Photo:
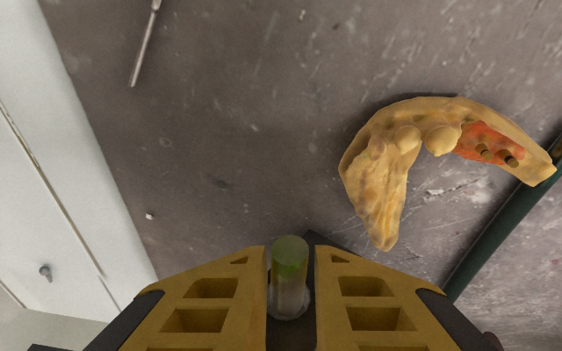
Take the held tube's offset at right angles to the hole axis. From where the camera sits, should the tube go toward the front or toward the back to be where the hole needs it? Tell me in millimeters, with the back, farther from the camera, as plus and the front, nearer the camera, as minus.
+3.3 mm
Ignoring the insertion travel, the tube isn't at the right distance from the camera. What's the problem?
It's too close to the camera.
